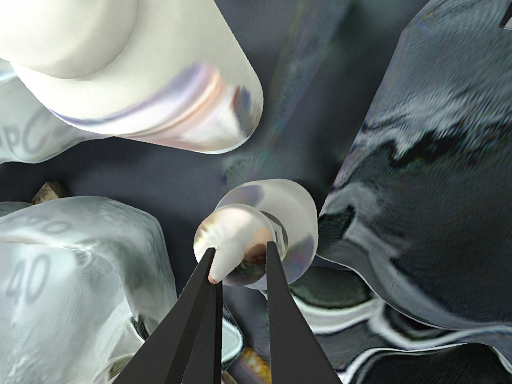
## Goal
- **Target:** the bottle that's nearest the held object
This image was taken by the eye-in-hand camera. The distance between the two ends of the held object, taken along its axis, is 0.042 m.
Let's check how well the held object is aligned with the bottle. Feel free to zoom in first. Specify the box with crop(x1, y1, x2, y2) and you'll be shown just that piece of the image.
crop(160, 160, 300, 300)
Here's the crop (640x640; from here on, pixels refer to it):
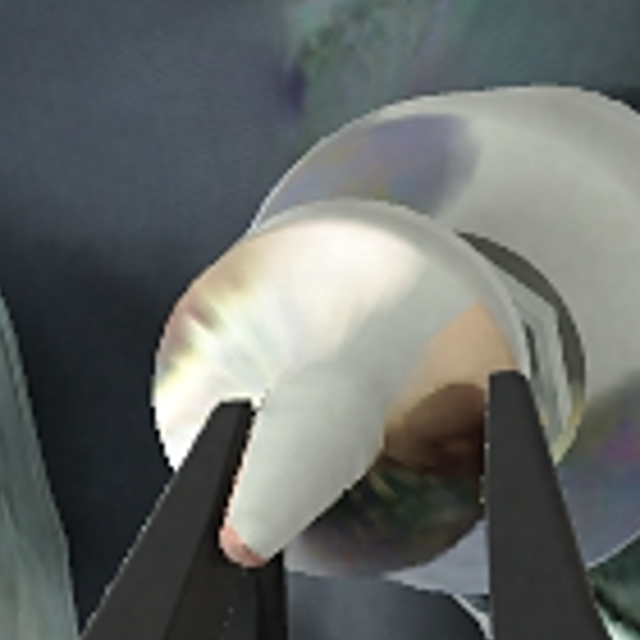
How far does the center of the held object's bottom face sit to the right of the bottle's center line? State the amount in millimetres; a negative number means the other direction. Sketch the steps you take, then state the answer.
Leading end at (359, 363), bottle at (424, 395)
Gap along the axis ≈ 5.8 mm
Pushed straight on, it lands at (371, 352)
Its miss has a component of 52.7 px to the left
Scale that way ≈ 8.78 px/mm
Offset = 52.7 / 8.78 = 6.0 mm
Answer: -6.0
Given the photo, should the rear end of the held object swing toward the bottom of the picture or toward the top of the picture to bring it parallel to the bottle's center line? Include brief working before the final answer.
Leading end at (359, 363)
30 mm back along its center line: (284, 482)
If it were straight, that would be at (283, 431)
The difference has a component of 51.9 px toward the bottom of the picture
At about 11.18 px/mm, that's 51.9 / 11.18 = 4.6 mm
Its rear end leans asin(4.6 / 30) = 9° that way, so its leading end points toward the top of the picture
Answer: up
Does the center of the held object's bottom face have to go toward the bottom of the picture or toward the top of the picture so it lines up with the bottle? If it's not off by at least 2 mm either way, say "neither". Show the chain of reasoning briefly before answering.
Leading end at (359, 363), bottle at (424, 395)
Gap along the axis ≈ 5.8 mm
Pushed straight on, it lands at (371, 352)
Its miss has a component of 40.8 px toward the top of the picture
Scale that way ≈ 8.85 px/mm
Offset = 40.8 / 8.85 = 4.6 mm
Answer: down
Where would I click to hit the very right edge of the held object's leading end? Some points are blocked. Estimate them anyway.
(530, 369)
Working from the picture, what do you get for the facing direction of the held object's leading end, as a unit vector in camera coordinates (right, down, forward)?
[0.17, -0.21, 0.96]
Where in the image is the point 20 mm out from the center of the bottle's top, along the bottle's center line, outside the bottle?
(387, 440)
